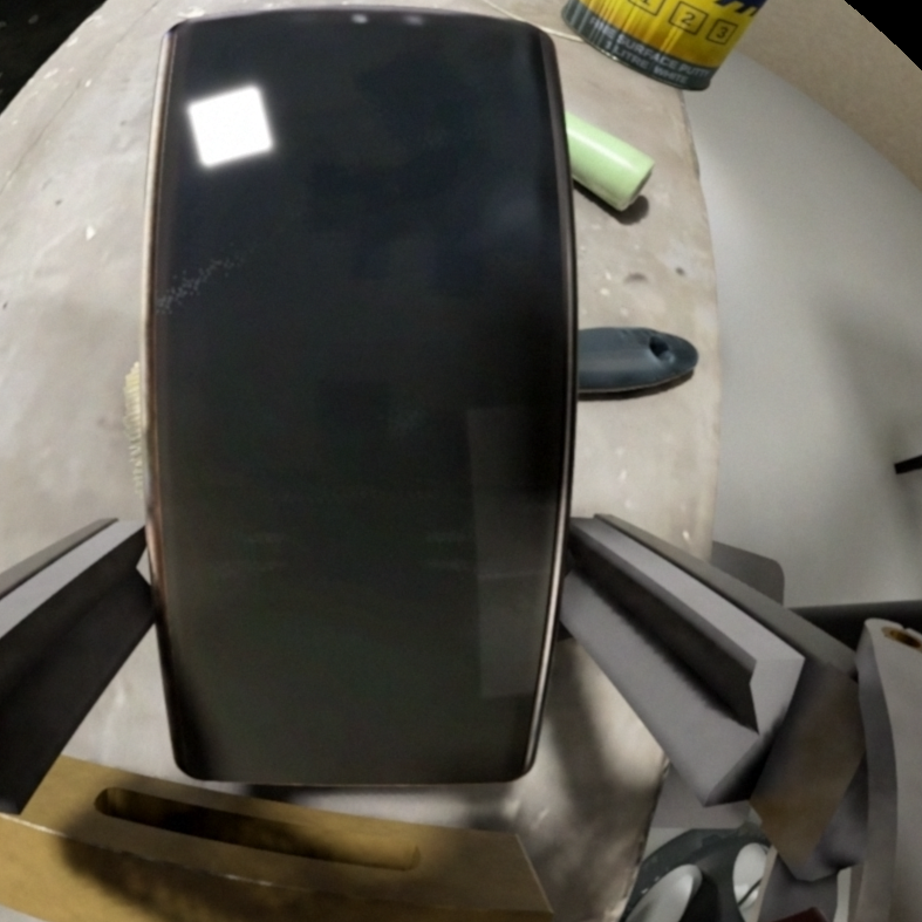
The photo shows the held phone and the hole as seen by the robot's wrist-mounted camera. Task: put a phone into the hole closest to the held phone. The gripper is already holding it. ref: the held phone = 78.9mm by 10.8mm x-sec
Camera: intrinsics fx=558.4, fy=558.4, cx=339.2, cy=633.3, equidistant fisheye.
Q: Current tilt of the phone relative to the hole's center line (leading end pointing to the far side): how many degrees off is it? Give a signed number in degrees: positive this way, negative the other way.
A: 7

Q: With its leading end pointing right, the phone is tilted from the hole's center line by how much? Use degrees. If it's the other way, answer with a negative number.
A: 9

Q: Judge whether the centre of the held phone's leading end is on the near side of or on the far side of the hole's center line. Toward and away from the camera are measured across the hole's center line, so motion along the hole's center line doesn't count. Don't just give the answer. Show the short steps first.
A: Leading end at (354, 776), hole at (254, 832)
Gap along the axis ≈ 22.1 mm
Pushed straight in, it lands at (337, 856)
Its miss has a component of 10.3 px to the near side
Scale that way ≈ 2.4 px/mm
Offset = 10.3 / 2.4 = 4.3 mm
So: near side

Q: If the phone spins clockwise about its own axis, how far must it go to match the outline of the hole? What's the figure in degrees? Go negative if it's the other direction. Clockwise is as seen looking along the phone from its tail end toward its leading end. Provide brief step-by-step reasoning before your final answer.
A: Across its leading end, its midline runs from (183, 770) to (524, 773)
Matched to the hole, that would run from (184, 768) to (525, 774)
So it's rolled about 1° counterclockwise
So: 1
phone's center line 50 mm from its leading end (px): (358, 545)
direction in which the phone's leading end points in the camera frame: [0.00, 0.94, 0.35]
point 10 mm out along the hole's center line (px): (258, 797)
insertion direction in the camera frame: [-0.17, 0.96, 0.23]
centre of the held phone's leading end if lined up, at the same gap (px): (264, 751)
